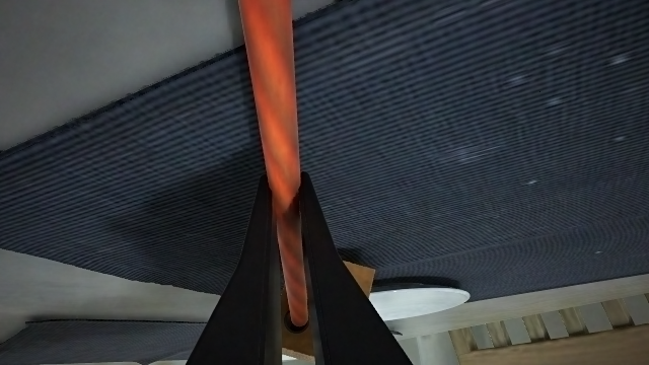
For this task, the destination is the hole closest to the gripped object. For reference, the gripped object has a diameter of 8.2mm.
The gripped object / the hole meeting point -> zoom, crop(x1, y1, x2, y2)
crop(250, 250, 360, 360)
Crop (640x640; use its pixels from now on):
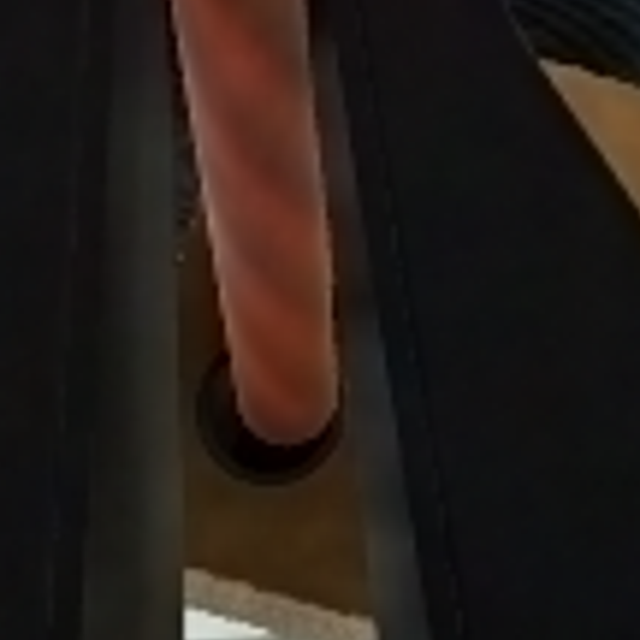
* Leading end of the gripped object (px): (287, 396)
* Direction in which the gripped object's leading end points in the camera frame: [-0.01, 0.53, 0.85]
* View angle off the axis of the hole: 8.4 degrees

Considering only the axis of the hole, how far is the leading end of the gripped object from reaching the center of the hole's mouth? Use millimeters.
Hard to tell when looking along the axis: roughly 0 to 18 mm. A look from the side would help.

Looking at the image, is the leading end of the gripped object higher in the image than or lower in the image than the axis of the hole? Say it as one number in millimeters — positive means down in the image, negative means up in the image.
-0.4
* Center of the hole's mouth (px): (270, 408)

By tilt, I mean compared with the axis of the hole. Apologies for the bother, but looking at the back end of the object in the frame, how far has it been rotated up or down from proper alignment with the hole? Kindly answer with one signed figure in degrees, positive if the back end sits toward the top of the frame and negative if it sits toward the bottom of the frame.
+7.1°

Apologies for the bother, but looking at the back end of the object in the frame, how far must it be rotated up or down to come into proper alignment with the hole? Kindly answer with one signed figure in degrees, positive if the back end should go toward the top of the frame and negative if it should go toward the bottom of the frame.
-7.1°
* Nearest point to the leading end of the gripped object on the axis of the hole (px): (269, 401)
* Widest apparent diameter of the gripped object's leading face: 100 px
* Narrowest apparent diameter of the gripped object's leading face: 97 px
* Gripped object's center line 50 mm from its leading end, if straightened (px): (267, 282)
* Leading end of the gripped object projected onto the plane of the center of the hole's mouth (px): (288, 403)
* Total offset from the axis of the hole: 1.5 mm
